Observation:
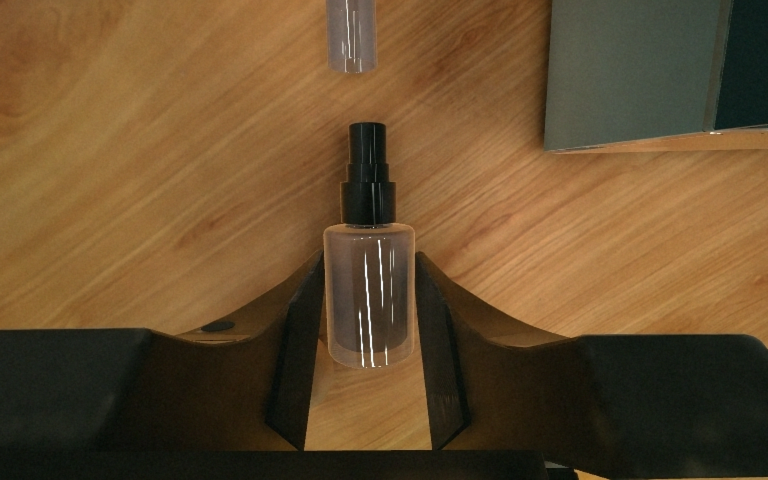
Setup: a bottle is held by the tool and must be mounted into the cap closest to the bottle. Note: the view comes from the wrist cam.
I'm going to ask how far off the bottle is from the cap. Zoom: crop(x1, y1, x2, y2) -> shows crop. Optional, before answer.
crop(210, 0, 500, 290)
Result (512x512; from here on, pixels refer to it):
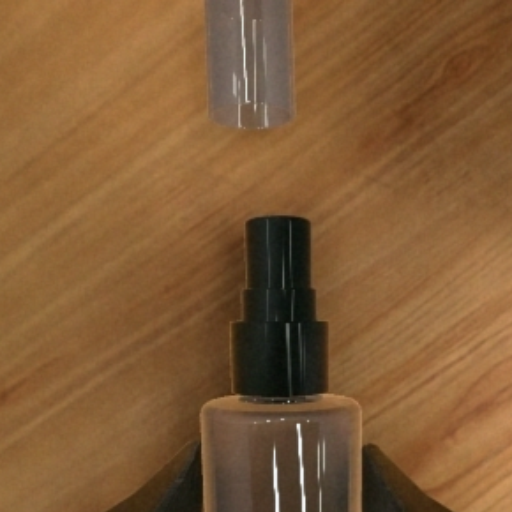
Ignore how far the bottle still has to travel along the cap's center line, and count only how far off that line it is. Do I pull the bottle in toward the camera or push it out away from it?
Push it out away from the camera, 7.2 mm.
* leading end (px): (277, 220)
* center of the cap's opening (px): (252, 117)
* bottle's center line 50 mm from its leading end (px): (281, 444)
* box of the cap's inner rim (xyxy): [212, 104, 291, 128]
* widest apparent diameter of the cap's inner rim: 80 px
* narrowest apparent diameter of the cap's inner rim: 24 px
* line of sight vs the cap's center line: 74°
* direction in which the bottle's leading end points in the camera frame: [-0.01, -0.99, -0.17]
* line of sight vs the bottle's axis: 81°
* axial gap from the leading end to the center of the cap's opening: 22.9 mm
